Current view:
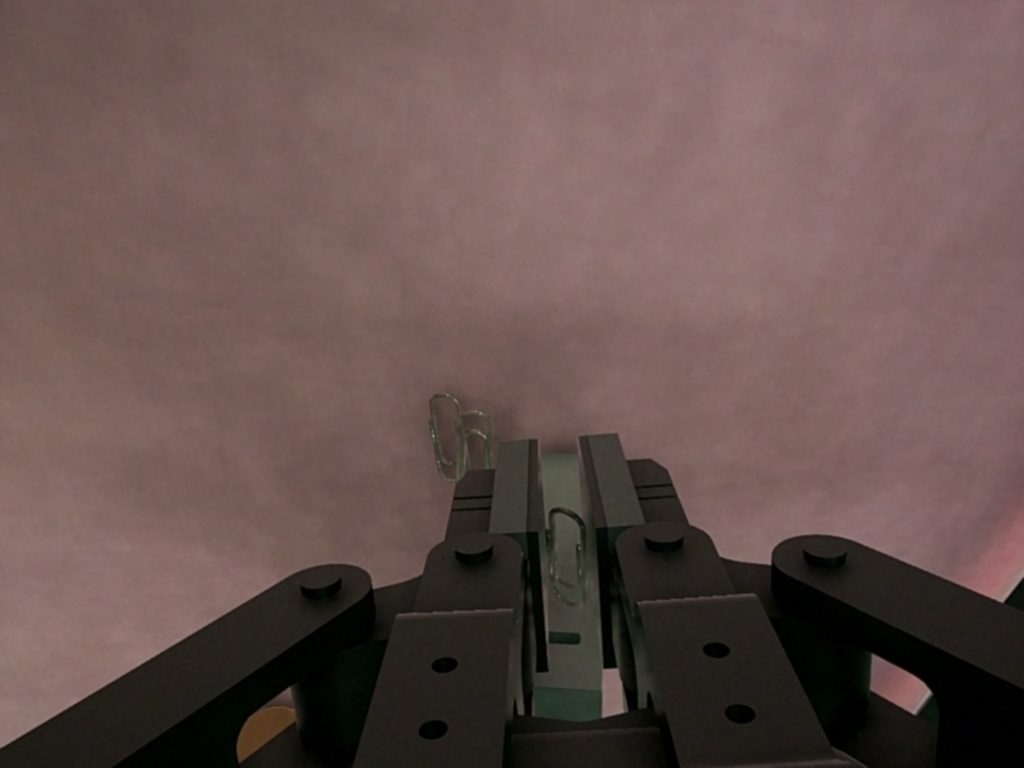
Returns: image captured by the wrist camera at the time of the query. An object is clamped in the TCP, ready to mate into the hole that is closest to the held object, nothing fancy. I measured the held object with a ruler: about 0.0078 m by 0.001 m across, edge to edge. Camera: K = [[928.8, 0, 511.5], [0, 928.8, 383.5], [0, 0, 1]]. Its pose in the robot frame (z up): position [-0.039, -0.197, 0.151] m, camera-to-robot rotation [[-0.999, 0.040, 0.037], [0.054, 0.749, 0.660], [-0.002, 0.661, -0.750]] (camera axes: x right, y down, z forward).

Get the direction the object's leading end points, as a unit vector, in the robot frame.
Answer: [-0.02, 1.00, -0.06]

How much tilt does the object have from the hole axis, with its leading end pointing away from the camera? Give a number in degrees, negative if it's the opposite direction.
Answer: 3

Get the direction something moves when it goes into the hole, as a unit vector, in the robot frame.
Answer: [0.00, 1.00, 0.00]

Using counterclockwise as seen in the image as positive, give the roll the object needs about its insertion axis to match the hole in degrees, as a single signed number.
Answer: 25

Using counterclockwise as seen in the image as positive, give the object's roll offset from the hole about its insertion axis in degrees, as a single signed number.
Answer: -25

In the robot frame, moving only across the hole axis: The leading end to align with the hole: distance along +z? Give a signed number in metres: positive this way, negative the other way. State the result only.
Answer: 0.0003

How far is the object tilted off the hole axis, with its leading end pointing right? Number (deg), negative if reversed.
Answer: 1

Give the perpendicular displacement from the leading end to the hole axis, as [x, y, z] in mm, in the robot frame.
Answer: [2.6, 0.0, 0.3]

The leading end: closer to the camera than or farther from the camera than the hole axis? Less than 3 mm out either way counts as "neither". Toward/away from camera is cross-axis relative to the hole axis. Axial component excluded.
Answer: neither

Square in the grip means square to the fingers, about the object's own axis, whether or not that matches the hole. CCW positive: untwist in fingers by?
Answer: +31°

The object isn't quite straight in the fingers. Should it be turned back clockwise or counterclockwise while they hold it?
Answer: It should be turned back counterclockwise, 31 degrees.
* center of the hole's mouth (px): (556, 637)
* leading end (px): (569, 604)
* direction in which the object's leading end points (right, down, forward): [0.07, 0.71, 0.70]
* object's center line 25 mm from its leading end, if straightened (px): (567, 515)
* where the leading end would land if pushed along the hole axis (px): (569, 636)
